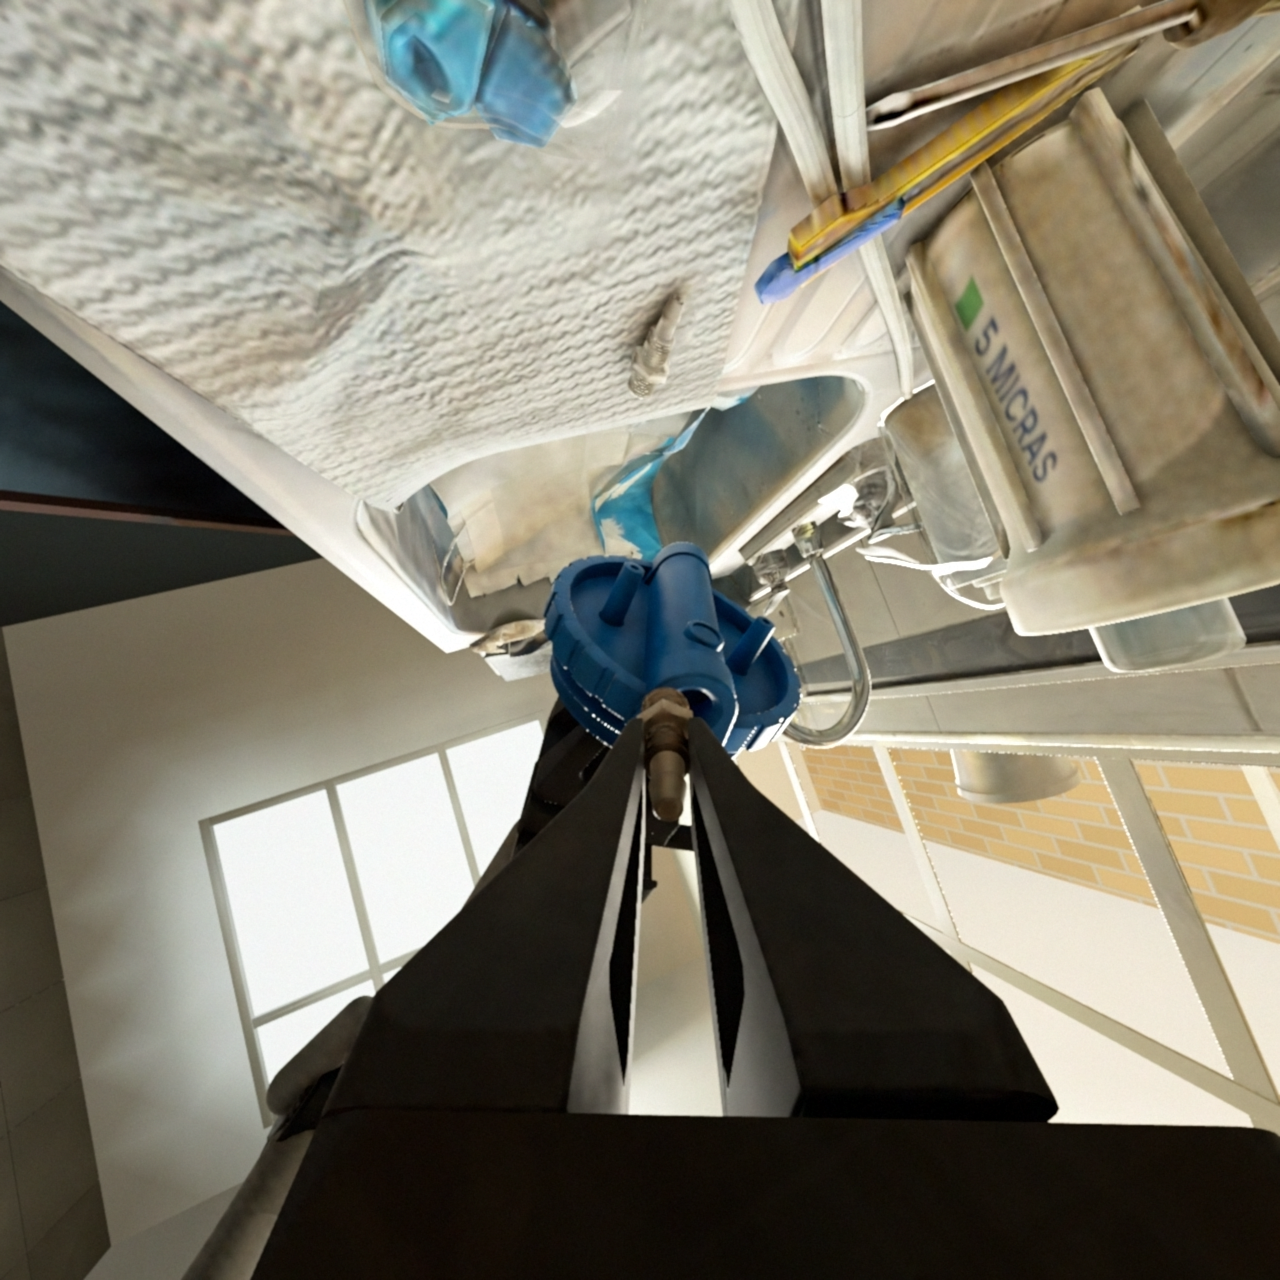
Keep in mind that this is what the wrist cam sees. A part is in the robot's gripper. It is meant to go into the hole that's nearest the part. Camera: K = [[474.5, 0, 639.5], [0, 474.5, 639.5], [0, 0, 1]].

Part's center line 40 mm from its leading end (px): [668, 795]
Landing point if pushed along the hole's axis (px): [665, 690]
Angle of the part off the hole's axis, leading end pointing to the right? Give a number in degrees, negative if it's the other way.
-2
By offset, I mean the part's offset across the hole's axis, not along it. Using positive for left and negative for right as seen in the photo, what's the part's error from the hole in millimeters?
+7.7 mm
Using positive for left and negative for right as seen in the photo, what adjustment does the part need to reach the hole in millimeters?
-7.7 mm
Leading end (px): [665, 707]
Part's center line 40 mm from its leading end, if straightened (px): [665, 830]
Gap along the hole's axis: 8.1 mm
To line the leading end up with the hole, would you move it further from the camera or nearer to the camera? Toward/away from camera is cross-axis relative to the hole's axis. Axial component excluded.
Further
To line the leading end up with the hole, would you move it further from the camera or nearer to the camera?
Further
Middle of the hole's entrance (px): [691, 711]
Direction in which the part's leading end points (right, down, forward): [0.03, -0.31, 0.95]
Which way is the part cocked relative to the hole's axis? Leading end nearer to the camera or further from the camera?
Further
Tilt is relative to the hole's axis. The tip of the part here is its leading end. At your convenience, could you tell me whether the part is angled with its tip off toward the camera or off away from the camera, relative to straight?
Away
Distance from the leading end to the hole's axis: 11.4 mm
